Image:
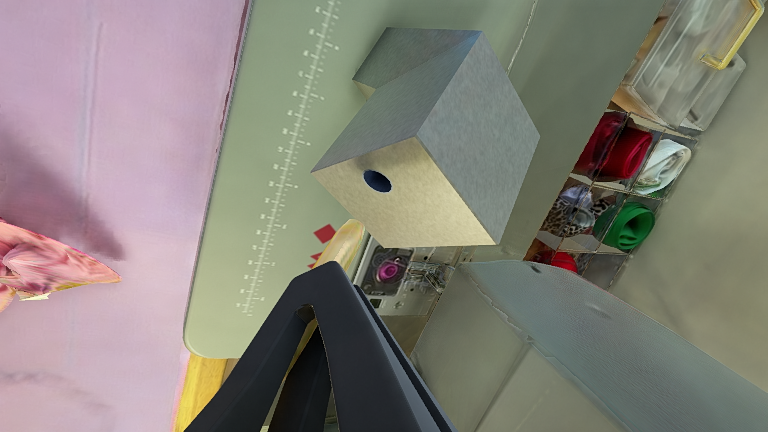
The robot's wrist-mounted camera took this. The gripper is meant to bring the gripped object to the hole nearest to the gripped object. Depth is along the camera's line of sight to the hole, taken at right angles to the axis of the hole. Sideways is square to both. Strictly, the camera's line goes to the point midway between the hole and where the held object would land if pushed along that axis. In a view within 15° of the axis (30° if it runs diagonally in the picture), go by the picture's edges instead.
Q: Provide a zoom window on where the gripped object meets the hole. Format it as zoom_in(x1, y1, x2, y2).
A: zoom_in(280, 150, 410, 280)
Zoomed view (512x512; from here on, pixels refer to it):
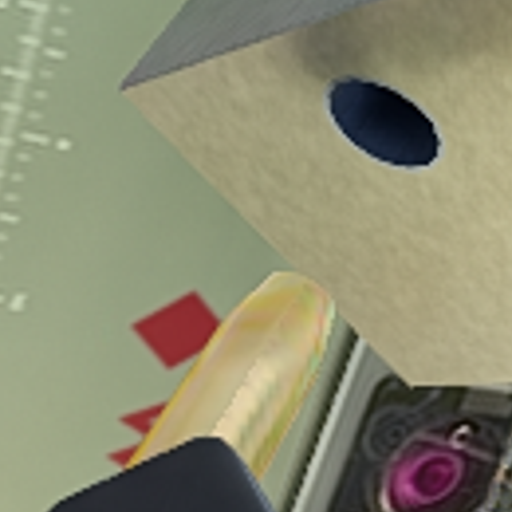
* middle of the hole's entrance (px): (383, 125)
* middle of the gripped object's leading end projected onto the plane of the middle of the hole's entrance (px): (388, 160)
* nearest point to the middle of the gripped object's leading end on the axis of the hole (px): (298, 254)
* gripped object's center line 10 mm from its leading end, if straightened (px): (244, 384)
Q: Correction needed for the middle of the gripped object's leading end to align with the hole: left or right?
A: left
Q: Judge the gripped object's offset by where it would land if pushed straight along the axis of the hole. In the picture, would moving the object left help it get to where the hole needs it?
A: Yes
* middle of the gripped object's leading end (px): (306, 287)
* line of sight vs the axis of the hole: 57°
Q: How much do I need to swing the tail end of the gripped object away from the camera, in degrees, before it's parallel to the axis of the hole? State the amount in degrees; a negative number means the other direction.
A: 3
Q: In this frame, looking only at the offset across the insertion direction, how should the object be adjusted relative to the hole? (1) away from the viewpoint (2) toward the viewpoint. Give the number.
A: 2
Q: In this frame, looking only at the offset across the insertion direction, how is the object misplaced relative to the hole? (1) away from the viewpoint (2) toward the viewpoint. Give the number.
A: 1
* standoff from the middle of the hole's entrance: 14.6 mm
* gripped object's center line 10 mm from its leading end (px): (248, 383)
